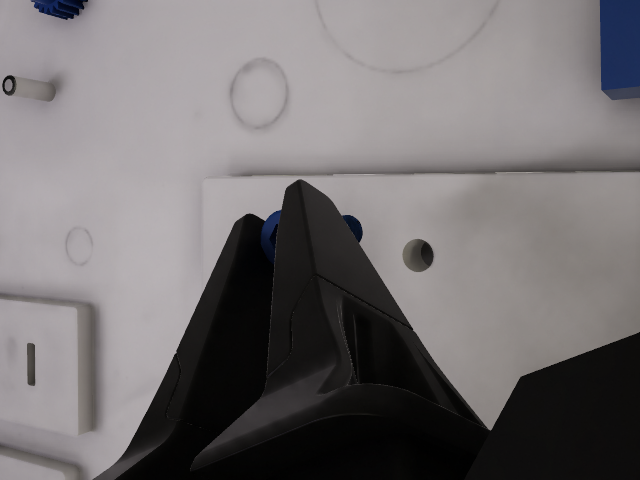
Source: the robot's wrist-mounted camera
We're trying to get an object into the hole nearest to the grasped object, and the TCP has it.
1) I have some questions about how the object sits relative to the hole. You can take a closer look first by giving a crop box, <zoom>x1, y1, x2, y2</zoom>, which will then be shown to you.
<zoom>320, 140, 490, 310</zoom>
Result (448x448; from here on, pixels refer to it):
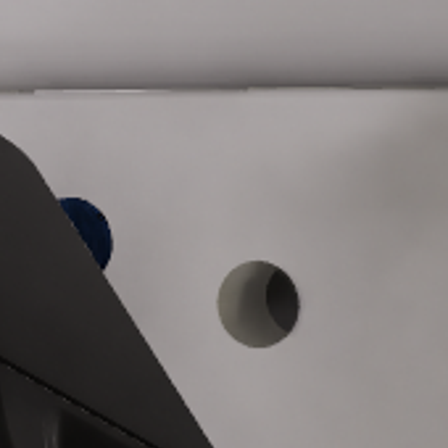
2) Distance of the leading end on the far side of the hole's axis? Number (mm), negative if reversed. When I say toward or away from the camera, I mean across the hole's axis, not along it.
+5.9
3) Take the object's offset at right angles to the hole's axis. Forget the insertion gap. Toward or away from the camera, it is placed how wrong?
Too far away from the camera
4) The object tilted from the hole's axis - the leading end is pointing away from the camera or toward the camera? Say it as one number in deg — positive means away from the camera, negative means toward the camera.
-3
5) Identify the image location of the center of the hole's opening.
(257, 304)
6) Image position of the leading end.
(75, 240)
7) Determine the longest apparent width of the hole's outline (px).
86 px
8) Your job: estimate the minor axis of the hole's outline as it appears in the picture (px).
80 px
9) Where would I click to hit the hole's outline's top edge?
(252, 261)
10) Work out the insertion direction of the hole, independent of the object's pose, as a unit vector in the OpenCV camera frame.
[0.49, -0.04, 0.87]
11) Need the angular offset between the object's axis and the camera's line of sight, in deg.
30°
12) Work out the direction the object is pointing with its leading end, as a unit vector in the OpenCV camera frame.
[0.53, -0.07, 0.84]
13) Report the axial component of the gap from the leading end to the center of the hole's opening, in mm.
28.5 mm
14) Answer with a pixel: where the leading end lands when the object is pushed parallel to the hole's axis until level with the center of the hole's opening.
(196, 232)
